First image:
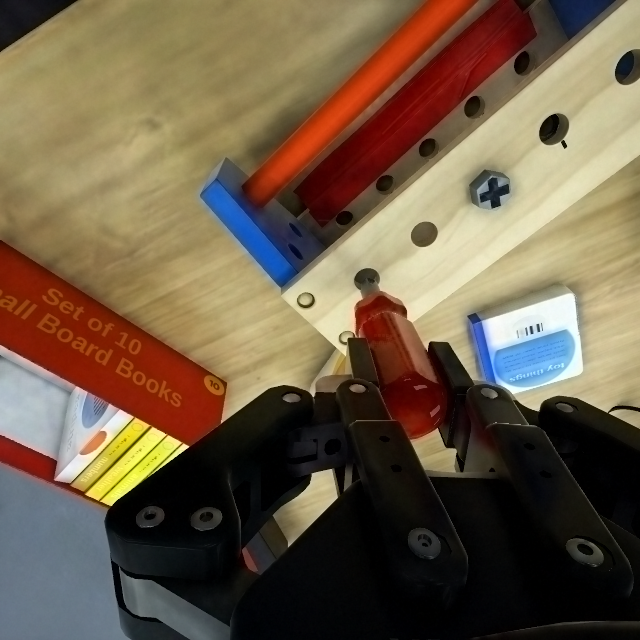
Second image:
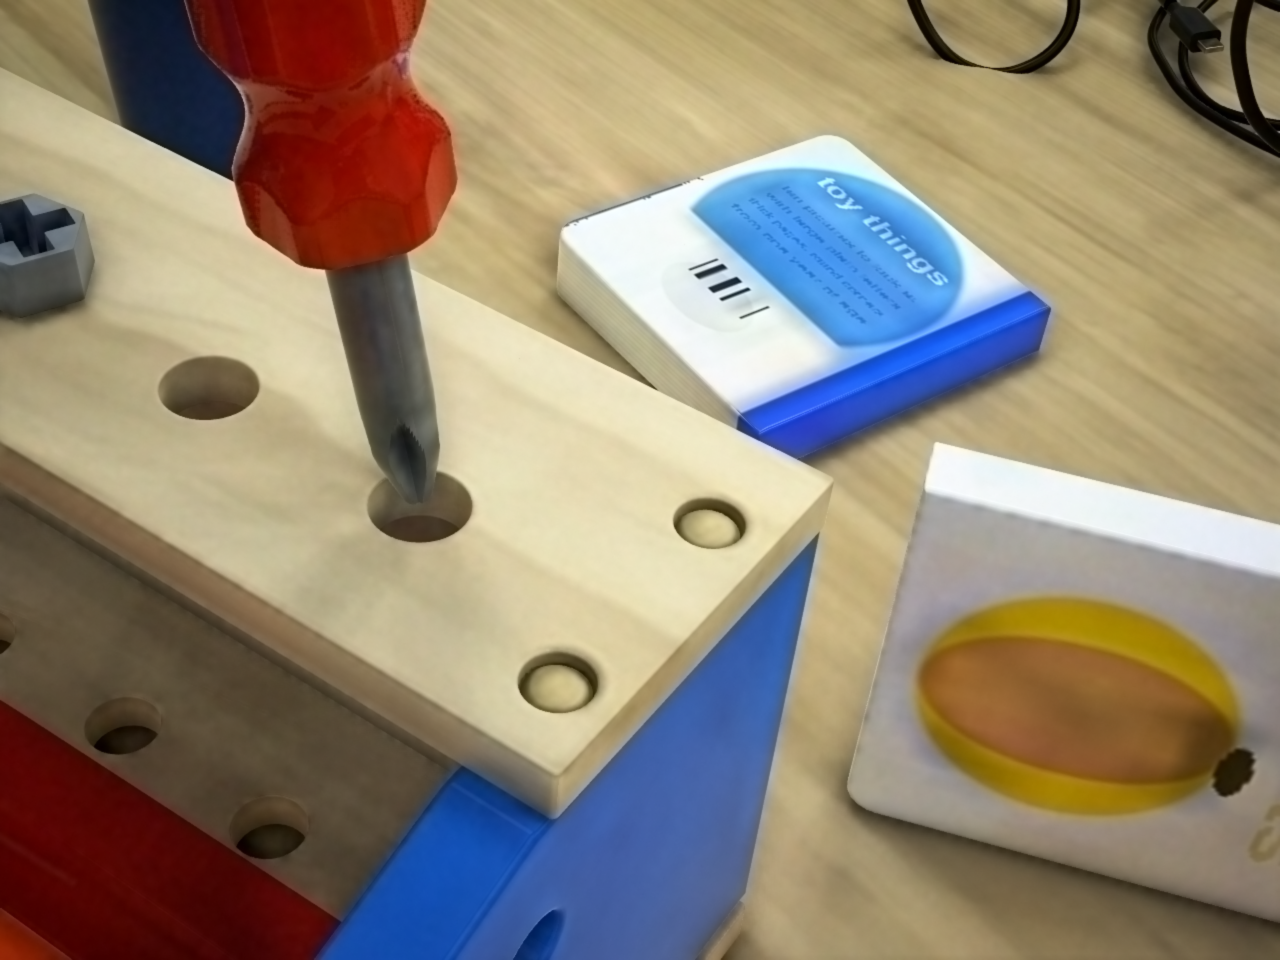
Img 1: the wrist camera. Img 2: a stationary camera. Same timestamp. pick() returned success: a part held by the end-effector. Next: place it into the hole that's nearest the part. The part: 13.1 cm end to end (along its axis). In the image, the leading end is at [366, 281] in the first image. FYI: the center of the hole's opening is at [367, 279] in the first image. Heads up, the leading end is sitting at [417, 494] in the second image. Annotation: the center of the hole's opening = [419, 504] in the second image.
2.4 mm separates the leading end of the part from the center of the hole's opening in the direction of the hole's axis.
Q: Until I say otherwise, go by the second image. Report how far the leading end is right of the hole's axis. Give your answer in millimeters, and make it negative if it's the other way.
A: -0.3

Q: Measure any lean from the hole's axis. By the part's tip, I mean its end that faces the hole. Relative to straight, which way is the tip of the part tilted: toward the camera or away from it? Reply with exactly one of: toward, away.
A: away

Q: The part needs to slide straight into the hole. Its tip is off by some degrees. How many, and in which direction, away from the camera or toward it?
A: 5 degrees, away from the camera.

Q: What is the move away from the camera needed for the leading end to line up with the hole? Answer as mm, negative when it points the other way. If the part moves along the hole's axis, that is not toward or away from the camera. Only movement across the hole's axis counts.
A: 0.6

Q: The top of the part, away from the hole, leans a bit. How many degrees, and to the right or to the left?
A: 8° to the left
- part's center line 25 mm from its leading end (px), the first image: [371, 296]
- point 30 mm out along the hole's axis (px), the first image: [376, 305]
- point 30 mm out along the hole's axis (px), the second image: [419, 338]
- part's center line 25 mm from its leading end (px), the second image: [389, 368]
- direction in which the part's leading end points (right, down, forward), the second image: [0.06, 0.67, 0.74]
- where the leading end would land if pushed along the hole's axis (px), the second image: [417, 507]
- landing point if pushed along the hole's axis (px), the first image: [366, 279]
